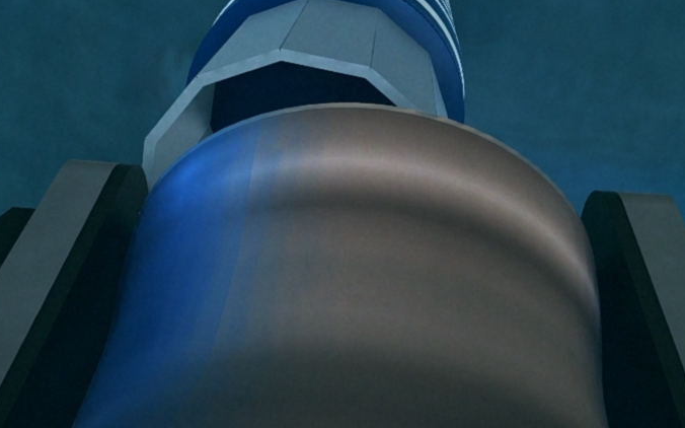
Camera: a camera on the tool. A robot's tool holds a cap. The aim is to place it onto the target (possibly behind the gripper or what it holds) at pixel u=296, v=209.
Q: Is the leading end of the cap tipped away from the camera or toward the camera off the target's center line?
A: toward
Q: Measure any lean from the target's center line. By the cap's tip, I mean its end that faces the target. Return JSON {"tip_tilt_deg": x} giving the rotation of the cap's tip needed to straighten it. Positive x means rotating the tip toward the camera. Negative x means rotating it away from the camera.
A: {"tip_tilt_deg": -16}
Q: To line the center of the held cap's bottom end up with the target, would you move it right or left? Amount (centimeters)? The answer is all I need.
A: left, 0.85 cm
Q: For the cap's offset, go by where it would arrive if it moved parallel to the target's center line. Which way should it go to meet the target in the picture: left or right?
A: Left
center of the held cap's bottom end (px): (357, 292)
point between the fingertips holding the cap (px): (357, 269)
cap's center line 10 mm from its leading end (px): (350, 372)
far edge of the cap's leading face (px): (325, 418)
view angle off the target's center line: 26°
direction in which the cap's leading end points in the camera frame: [0.10, -0.64, 0.76]
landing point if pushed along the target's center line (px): (365, 217)
